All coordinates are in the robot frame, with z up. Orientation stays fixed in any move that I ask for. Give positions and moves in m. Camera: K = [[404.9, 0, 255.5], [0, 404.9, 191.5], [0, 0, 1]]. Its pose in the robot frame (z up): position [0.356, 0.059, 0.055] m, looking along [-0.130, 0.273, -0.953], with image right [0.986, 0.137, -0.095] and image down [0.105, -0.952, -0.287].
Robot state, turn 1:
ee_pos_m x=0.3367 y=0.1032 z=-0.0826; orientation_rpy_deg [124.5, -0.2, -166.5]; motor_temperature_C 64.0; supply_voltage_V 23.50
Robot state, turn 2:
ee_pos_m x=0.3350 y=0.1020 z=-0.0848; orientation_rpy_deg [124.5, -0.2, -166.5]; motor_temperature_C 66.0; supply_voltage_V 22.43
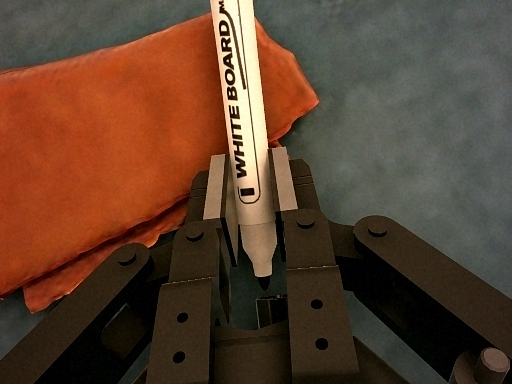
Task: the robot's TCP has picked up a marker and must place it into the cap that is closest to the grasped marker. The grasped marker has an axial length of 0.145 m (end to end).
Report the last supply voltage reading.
22.43 V
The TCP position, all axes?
x=0.3350 y=0.1020 z=-0.0848
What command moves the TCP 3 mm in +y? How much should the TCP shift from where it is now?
x=0.0000 y=0.0030 z=0.0000
